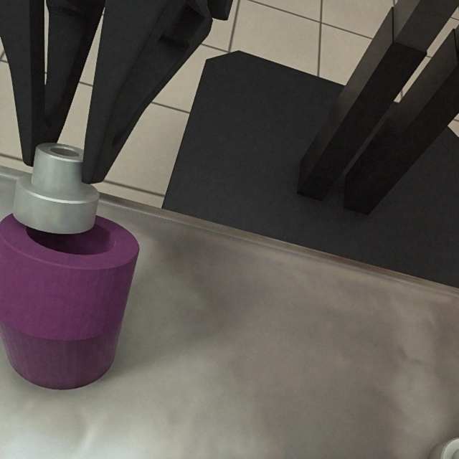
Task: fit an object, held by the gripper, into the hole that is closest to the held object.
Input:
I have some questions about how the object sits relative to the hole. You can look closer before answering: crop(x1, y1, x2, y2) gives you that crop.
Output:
crop(0, 100, 200, 300)
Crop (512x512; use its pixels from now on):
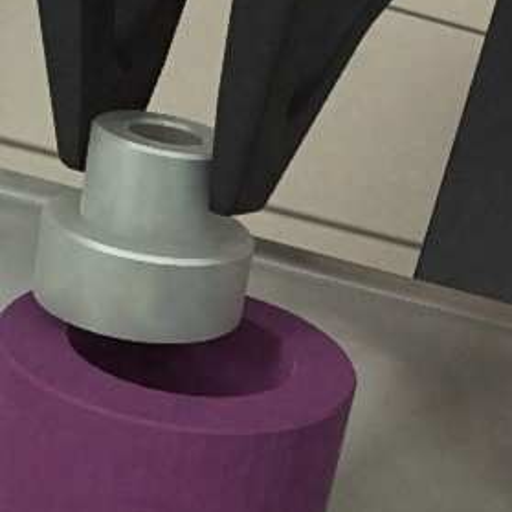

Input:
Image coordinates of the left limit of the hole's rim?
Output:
(66, 326)

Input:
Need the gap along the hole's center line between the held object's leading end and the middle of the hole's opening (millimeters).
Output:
2.0 mm

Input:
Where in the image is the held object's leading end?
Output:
(139, 300)

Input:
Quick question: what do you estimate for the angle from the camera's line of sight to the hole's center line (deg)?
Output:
66°

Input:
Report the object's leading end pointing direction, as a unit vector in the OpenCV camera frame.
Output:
[-0.26, 0.90, 0.34]

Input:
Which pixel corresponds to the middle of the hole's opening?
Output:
(184, 345)

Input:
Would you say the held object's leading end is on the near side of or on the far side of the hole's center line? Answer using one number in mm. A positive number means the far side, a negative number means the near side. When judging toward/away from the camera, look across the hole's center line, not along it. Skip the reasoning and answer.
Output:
8.9

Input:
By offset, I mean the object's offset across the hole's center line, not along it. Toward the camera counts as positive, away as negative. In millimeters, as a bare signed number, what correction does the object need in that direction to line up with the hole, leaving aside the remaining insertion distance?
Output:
8.9
